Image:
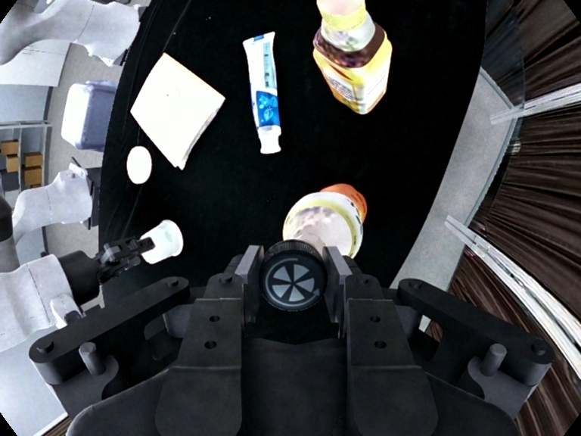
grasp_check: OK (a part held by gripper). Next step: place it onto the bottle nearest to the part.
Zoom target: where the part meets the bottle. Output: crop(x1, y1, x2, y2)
crop(250, 190, 360, 300)
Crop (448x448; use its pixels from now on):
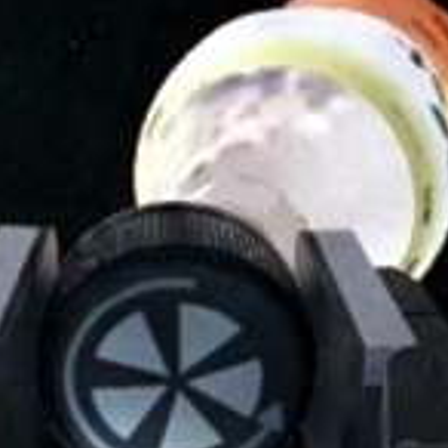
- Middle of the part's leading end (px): [174, 321]
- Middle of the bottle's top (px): [217, 276]
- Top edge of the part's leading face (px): [175, 200]
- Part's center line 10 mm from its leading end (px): [175, 357]
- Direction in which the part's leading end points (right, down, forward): [0.00, -0.21, 0.98]
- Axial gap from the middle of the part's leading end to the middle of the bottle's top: 28.8 mm
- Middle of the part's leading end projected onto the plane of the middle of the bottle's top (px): [234, 246]
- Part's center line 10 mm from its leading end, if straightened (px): [147, 355]
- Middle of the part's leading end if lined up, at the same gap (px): [155, 355]
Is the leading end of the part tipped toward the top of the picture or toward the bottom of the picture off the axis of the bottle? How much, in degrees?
0°
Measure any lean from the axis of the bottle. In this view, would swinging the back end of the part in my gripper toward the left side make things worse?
No
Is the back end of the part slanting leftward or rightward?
It slants rightward.
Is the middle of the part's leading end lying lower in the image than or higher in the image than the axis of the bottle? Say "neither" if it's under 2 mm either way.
Higher
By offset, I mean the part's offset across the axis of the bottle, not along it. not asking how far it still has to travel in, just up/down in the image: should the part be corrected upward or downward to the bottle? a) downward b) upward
a
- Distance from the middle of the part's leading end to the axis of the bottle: 5.8 mm
